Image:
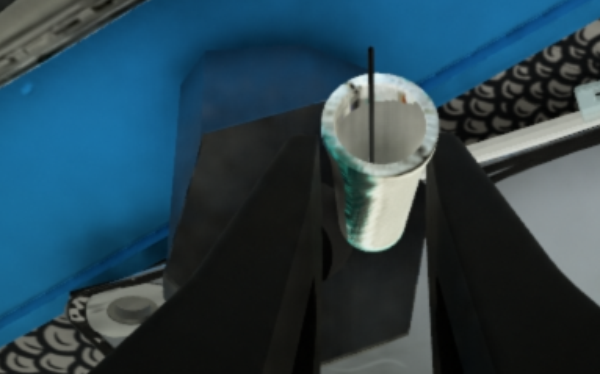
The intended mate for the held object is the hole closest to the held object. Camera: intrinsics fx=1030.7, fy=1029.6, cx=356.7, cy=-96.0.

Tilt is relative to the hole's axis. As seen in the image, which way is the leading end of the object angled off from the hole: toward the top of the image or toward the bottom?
bottom
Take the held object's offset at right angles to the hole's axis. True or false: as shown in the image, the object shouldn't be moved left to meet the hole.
False
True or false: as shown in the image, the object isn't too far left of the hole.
True
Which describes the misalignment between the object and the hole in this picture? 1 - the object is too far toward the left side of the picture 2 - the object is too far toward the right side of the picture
2
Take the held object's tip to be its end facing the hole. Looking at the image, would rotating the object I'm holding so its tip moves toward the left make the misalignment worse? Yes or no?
No
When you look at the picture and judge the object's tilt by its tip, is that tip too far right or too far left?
The tip is too far right.
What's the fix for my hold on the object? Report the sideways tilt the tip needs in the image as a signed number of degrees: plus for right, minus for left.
-8°
